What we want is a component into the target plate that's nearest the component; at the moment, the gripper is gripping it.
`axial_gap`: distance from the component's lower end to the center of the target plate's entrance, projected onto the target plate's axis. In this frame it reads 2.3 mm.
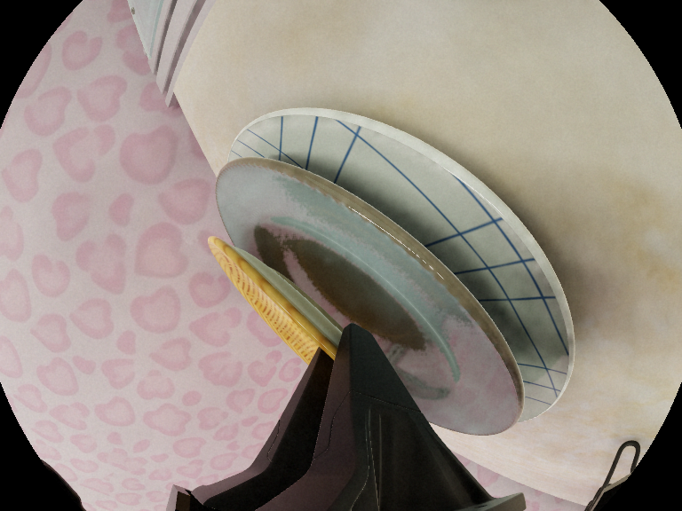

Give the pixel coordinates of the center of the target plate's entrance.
(335, 334)
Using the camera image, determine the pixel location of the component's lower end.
(315, 327)
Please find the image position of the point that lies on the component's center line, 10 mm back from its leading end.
(305, 338)
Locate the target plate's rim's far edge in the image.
(318, 346)
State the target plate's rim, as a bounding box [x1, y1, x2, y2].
[219, 171, 512, 432]
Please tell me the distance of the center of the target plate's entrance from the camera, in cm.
15.7 cm
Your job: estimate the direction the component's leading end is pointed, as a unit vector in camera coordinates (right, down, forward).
[0.66, -0.62, 0.43]
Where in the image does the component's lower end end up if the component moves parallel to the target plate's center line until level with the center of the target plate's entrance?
(317, 325)
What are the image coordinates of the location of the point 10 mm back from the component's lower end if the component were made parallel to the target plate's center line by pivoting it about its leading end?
(305, 338)
